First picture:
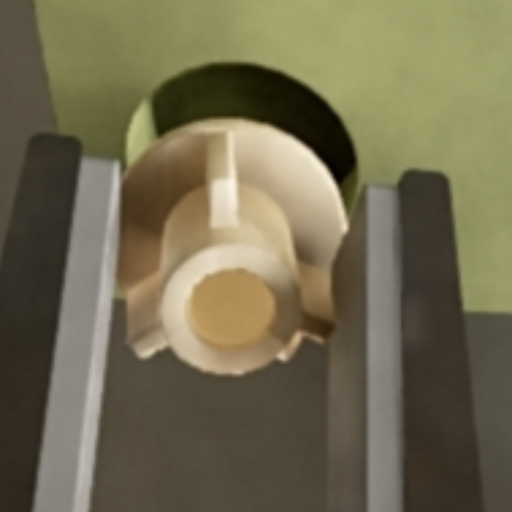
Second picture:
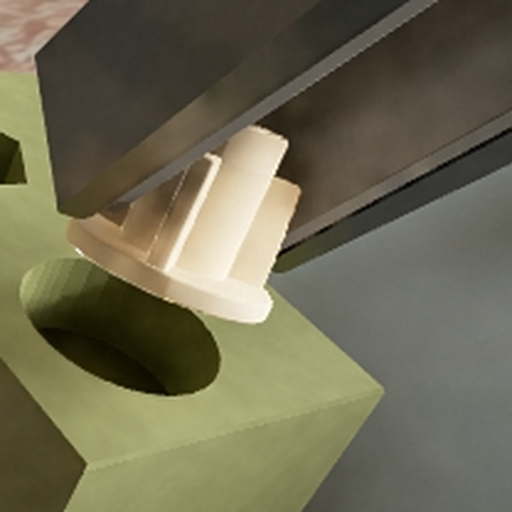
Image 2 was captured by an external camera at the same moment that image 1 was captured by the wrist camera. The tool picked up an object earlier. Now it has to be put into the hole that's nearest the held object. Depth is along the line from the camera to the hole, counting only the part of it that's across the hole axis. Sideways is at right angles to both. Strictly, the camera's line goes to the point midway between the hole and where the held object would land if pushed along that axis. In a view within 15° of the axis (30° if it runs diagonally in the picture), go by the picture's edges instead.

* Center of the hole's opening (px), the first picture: (242,168)
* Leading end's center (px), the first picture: (226,231)
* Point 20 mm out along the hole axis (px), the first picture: (204,279)
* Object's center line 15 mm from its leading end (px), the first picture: (229,293)
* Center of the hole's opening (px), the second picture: (121,322)
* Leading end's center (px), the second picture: (162,275)
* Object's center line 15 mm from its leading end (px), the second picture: (220,149)
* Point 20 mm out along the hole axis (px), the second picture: (194,176)
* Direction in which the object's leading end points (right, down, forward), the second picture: [-0.37, 0.89, 0.25]
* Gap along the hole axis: 0.87 cm
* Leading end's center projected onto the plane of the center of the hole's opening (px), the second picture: (132,335)
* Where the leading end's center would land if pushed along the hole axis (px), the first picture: (241,187)

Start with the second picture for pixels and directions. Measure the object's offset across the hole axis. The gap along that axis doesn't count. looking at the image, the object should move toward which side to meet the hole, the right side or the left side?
the left side

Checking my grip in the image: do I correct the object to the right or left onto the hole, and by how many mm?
Left, 1.8 mm

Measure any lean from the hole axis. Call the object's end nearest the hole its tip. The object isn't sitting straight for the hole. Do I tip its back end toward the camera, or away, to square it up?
Toward

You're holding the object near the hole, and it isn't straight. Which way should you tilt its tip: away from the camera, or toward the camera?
away

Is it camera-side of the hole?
Yes.
